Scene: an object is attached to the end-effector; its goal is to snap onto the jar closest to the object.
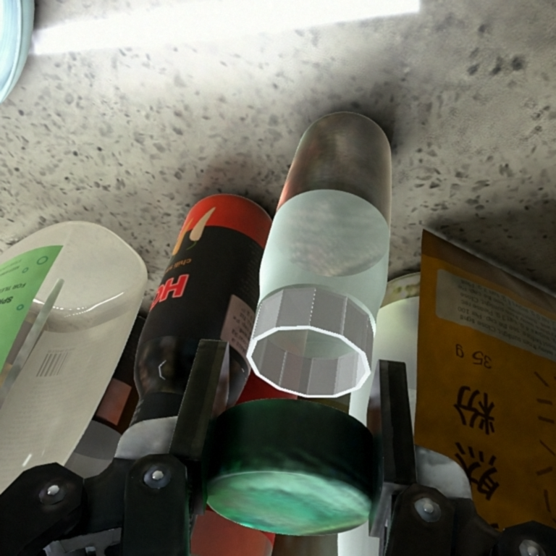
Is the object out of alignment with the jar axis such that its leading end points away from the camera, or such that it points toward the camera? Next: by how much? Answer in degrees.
0.5 degrees toward

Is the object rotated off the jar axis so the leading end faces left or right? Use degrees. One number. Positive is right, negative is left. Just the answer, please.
-4.1

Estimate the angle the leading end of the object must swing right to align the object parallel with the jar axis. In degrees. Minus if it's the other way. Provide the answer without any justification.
4.1

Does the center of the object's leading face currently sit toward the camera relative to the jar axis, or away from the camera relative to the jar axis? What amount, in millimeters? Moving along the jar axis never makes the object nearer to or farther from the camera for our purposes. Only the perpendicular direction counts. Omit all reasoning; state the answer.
4.3 mm toward

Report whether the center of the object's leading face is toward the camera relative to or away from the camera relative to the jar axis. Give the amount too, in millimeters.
4.3 mm toward

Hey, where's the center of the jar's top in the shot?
[307, 364]

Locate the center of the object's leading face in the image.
[293, 439]

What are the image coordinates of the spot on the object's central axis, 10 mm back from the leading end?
[289, 477]

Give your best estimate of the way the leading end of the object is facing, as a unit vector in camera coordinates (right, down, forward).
[0.10, -0.74, 0.66]

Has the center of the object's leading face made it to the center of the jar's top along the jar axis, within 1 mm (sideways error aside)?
No

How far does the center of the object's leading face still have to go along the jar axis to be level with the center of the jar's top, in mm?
26.1 mm

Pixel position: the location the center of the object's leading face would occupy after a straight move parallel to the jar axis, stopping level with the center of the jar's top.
[307, 355]
